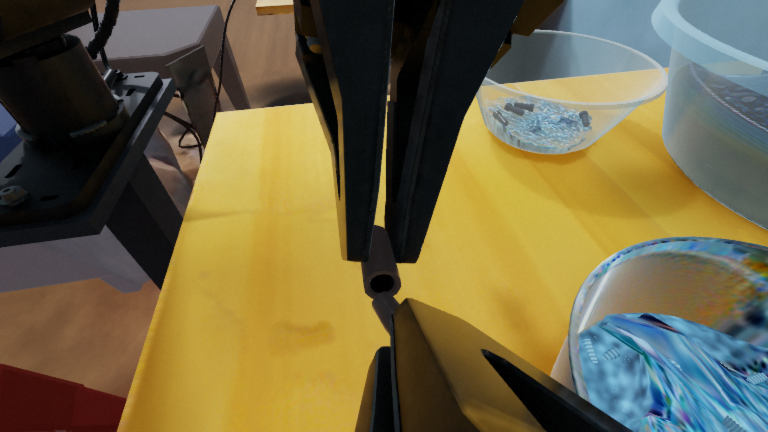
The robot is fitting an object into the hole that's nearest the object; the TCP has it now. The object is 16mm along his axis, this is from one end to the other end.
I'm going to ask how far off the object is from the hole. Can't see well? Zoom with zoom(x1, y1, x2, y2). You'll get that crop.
zoom(330, 230, 430, 330)
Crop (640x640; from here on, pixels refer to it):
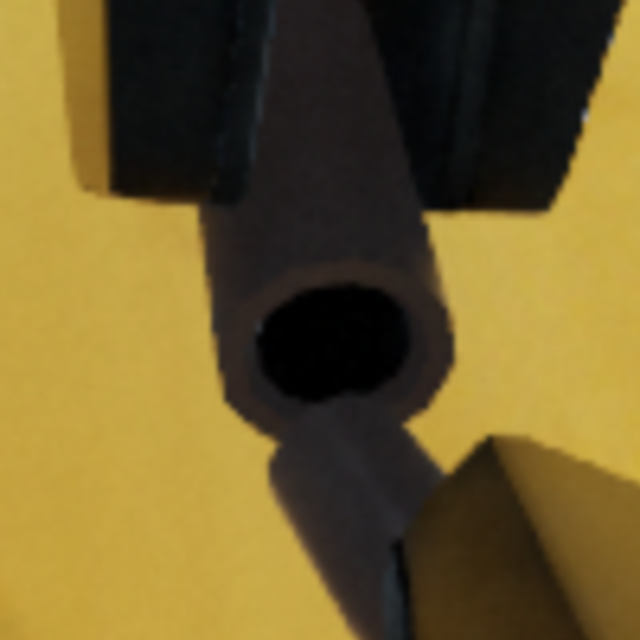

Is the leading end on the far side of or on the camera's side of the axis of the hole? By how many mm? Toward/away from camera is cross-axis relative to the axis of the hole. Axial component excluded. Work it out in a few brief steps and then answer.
Leading end at [332, 452], hole at [337, 355]
Gap along the axis ≈ 7.7 mm
Pushed straight in, it lands at [309, 294]
Its miss has a component of 64.2 px towards the camera
Scale that way ≈ 22.26 px/mm
Offset = 64.2 / 22.26 = 2.9 mm
Final answer: 2.9 mm to the camera's side

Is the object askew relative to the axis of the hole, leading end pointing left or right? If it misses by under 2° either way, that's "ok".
Left
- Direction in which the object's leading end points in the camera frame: [-0.45, -0.44, 0.78]
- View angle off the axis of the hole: 42°
